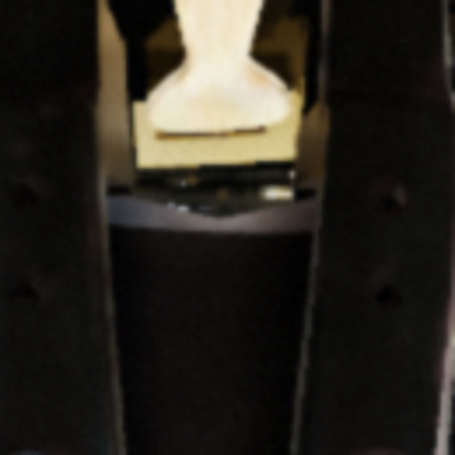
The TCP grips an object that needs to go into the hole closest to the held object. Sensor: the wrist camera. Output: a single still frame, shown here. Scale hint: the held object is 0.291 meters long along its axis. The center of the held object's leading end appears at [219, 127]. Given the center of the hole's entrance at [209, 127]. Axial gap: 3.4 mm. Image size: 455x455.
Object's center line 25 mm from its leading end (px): [218, 116]
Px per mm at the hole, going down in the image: 2.0
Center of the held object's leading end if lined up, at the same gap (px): [207, 127]
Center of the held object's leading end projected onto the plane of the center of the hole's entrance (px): [220, 126]
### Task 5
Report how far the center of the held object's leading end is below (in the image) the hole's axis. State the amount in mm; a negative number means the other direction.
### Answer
-0.4
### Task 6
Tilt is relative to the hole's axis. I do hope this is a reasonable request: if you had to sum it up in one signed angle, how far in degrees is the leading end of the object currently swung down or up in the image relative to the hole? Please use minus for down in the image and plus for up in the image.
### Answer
-15.3°
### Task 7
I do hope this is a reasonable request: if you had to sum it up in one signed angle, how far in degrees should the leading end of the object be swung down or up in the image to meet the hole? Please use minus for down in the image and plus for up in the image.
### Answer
+15.3°
